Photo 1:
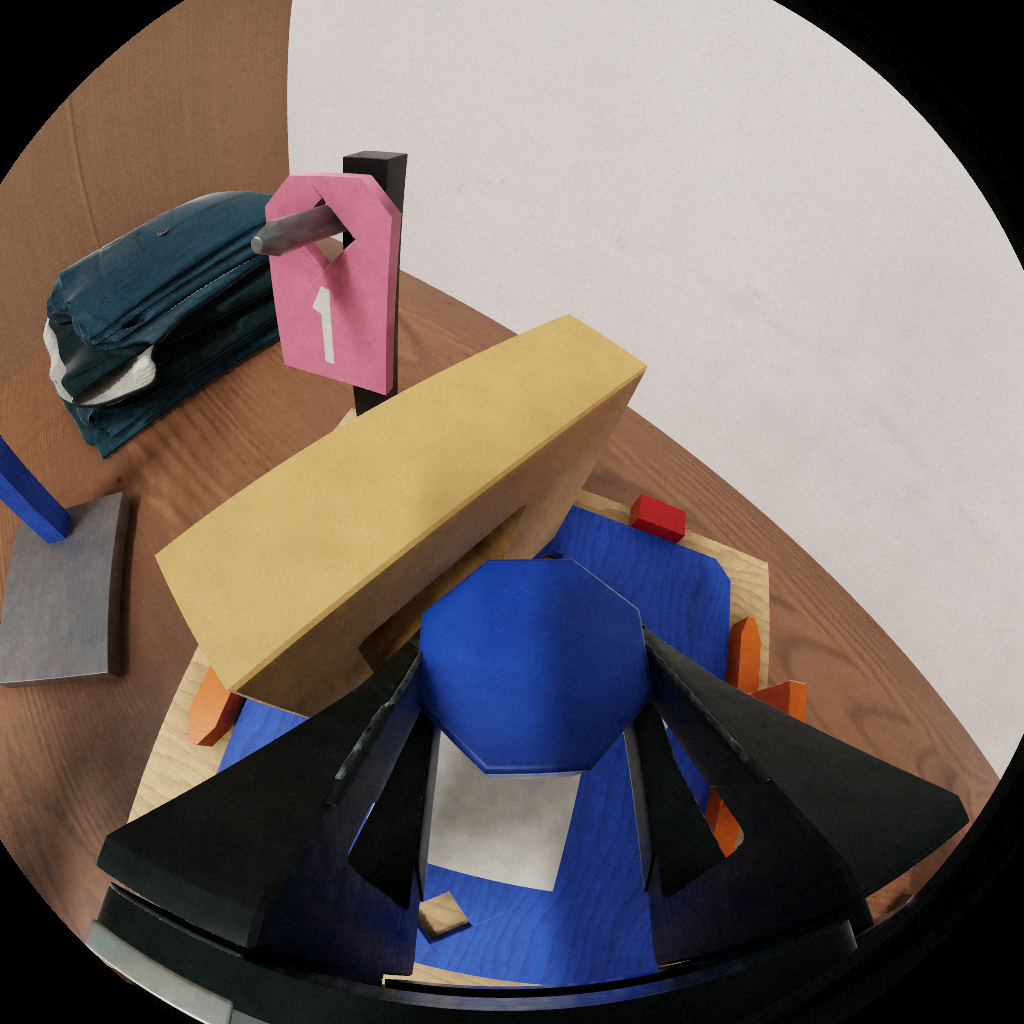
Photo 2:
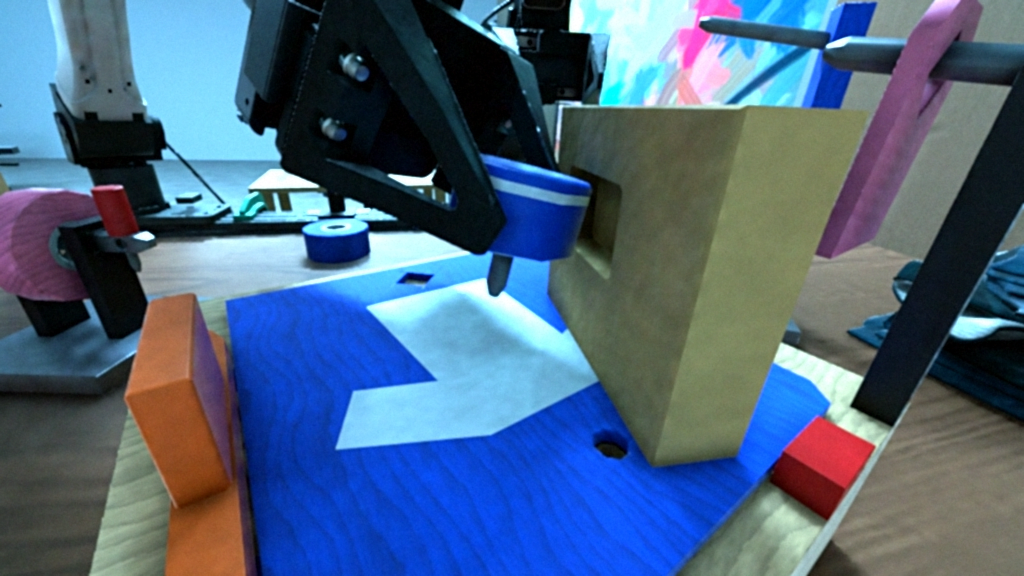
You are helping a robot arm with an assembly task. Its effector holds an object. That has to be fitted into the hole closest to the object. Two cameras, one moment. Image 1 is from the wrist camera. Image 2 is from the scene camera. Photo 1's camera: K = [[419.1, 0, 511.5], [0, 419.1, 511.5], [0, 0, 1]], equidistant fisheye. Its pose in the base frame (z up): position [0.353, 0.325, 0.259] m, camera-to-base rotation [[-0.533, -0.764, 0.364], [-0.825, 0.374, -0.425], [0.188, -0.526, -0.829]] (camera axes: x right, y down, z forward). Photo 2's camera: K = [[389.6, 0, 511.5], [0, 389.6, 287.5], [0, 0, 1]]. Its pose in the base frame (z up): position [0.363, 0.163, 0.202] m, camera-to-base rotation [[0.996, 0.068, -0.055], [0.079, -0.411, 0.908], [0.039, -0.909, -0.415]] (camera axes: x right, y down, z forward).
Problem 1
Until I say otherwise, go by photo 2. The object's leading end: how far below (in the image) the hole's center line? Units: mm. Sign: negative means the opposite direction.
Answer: 0.3
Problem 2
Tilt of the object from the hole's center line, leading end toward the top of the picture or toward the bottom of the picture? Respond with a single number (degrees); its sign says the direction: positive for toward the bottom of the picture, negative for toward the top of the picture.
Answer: 12
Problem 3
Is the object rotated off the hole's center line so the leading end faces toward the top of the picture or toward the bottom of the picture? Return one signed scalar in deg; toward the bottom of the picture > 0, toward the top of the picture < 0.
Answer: 12
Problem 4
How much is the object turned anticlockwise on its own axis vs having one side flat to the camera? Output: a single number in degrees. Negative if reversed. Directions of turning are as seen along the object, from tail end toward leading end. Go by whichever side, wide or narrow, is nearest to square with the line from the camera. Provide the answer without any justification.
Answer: -8
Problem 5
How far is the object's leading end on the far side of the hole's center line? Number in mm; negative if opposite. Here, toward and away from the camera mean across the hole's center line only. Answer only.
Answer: 0.1
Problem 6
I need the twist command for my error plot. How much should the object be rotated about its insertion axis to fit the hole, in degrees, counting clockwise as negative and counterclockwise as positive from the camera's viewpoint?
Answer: -3°
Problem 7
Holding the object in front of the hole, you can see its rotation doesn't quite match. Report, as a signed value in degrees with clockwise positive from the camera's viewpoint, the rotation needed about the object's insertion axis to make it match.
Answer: +3 degrees
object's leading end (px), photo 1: [461, 609]
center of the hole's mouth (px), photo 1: [445, 594]
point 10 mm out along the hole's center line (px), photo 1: [476, 624]
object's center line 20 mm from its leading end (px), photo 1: [524, 668]
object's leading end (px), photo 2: [574, 217]
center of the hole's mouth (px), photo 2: [587, 217]
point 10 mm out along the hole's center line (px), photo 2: [561, 217]
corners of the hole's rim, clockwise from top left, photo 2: [571, 164], [623, 186], [608, 282], [563, 237]
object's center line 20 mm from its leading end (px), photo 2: [521, 205]
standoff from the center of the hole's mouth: 5.1 mm
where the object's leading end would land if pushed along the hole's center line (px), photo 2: [587, 217]
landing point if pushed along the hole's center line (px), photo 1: [445, 594]
